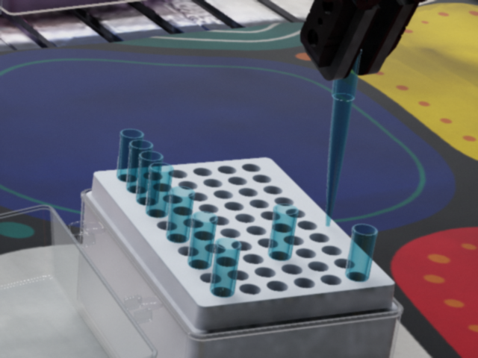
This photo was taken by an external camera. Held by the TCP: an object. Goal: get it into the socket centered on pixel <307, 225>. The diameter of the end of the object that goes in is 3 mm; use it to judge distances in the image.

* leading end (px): [327, 226]
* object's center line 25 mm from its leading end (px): [335, 165]
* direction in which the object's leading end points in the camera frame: [-0.09, 0.92, 0.38]
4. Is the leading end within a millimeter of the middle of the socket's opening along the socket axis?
yes
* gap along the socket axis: 0 mm
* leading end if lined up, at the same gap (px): [307, 224]
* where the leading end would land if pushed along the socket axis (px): [327, 226]
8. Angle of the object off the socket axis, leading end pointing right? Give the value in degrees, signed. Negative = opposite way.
1
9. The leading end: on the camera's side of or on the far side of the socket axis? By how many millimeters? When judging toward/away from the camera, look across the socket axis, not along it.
1 mm to the far side
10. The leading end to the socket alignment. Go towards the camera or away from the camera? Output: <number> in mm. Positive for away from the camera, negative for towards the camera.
-1
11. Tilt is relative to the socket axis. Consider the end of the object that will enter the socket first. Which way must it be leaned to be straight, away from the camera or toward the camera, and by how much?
Away from the camera, 2°
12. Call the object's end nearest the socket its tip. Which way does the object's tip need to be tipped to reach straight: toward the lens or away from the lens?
Away from the lens, by 2°.
